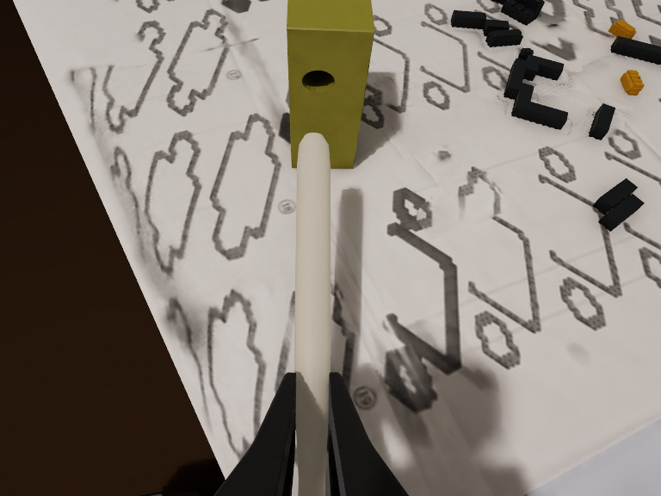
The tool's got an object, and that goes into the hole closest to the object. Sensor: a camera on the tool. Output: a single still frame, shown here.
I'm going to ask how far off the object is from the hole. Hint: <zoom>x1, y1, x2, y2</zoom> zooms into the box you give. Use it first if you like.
<zoom>150, 40, 420, 310</zoom>
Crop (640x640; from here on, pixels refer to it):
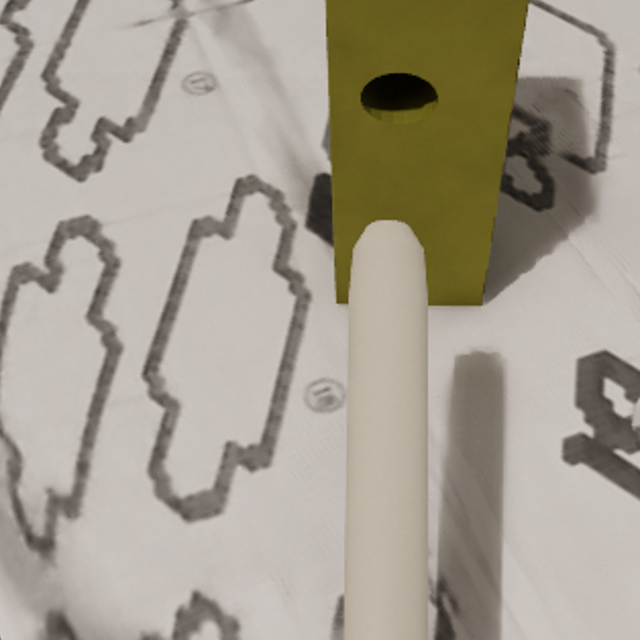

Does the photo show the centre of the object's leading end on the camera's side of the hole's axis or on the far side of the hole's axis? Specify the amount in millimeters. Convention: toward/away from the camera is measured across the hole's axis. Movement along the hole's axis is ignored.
1.8 mm to the camera's side

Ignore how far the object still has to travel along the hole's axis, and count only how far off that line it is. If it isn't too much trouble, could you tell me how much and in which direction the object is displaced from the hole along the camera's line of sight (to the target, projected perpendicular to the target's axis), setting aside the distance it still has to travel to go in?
1.8 mm toward the camera

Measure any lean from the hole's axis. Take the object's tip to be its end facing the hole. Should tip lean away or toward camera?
away

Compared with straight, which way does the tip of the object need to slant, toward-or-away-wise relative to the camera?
Away from the camera

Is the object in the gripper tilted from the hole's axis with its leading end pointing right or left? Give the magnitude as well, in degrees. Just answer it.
1° right
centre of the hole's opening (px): (399, 99)
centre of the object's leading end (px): (388, 228)
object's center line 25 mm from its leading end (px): (388, 374)
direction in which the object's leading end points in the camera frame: [-0.01, -0.96, 0.28]
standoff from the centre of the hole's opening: 32.6 mm
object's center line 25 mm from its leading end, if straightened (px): (389, 354)
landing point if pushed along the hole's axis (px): (387, 90)
